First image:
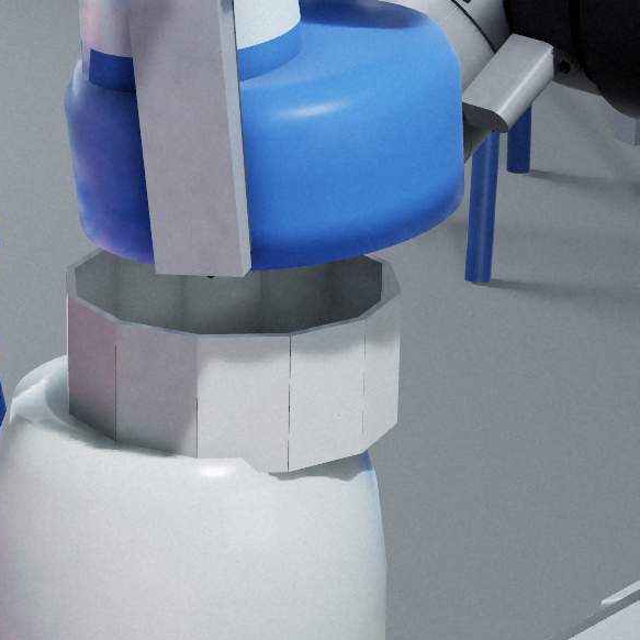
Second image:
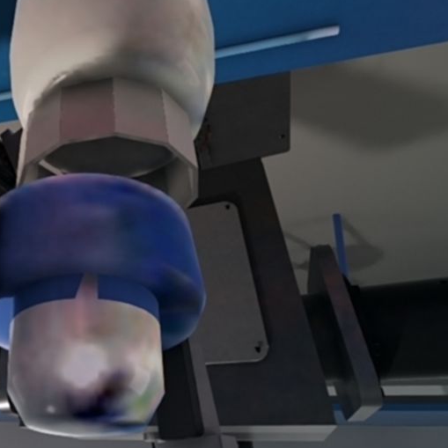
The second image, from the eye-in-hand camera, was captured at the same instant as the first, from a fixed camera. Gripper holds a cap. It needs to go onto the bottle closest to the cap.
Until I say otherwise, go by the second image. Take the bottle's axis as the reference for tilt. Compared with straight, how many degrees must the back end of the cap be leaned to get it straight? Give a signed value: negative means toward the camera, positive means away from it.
+6°
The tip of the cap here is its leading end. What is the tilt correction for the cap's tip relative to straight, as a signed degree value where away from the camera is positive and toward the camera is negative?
-6°
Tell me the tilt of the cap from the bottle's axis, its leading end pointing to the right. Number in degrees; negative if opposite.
-1
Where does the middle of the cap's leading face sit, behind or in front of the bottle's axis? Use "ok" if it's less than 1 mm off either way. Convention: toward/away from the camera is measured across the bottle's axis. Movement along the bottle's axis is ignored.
behind
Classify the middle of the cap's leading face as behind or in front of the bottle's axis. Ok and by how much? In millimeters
behind, 3.8 mm
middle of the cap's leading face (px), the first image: (271, 201)
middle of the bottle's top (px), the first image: (231, 279)
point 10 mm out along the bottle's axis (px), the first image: (231, 219)
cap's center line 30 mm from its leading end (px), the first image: (255, 15)
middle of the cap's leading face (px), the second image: (83, 244)
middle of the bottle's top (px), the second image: (106, 195)
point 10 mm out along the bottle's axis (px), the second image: (106, 224)
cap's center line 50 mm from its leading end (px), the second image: (85, 436)
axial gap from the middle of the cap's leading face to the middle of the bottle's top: 14.6 mm
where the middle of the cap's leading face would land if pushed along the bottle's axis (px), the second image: (83, 202)
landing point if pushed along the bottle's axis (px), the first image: (270, 289)
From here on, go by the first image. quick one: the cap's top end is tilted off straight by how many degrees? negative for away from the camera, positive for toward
+2°
